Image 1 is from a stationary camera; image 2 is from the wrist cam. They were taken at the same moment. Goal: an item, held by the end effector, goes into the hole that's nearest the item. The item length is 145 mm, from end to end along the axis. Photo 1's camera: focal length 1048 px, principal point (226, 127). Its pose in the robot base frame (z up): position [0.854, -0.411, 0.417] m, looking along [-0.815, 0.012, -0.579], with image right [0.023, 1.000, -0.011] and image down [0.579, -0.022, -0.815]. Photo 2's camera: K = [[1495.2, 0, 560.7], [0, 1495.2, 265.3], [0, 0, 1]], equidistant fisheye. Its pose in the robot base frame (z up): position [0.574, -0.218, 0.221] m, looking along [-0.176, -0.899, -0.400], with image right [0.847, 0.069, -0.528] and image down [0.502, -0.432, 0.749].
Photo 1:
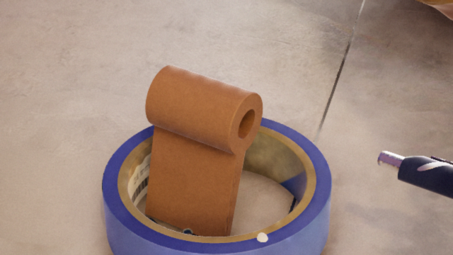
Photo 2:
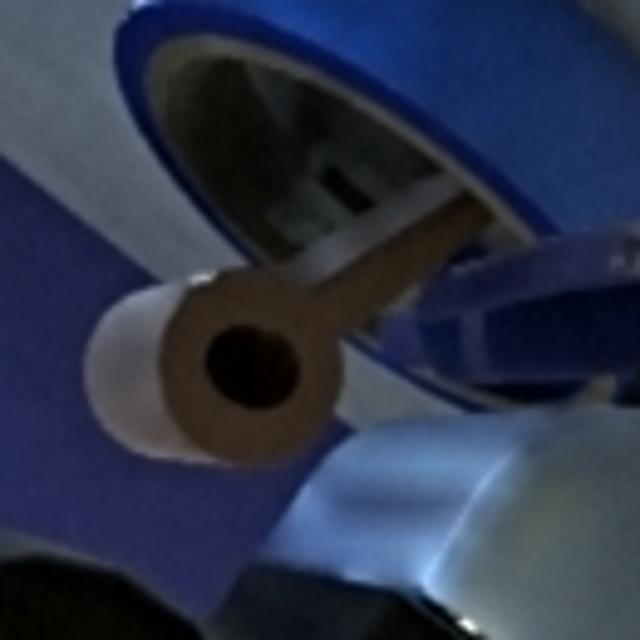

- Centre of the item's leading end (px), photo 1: (379, 157)
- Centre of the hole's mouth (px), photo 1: (246, 124)
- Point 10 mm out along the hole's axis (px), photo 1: (268, 131)
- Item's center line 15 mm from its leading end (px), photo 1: (416, 170)
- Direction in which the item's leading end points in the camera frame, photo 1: [-0.85, -0.31, 0.43]
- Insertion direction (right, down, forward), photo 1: [-0.85, -0.30, 0.44]
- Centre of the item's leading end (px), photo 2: (401, 334)
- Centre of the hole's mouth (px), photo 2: (253, 366)
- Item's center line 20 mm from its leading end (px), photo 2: (505, 321)
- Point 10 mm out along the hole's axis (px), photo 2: (280, 364)
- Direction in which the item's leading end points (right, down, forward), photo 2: [-0.53, 0.10, 0.84]
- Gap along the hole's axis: 56 mm
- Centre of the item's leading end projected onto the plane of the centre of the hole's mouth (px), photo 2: (216, 353)
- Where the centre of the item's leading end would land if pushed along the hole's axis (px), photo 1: (253, 114)
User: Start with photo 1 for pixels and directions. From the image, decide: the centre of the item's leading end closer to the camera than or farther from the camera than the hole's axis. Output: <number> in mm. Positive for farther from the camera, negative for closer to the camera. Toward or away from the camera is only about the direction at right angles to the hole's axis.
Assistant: 3
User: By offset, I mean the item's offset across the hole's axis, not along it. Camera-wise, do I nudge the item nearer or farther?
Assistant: nearer
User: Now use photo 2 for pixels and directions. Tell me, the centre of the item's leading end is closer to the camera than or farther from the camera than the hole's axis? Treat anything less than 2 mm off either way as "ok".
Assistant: Closer
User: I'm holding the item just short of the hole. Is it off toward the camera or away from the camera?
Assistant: It's off toward the camera.
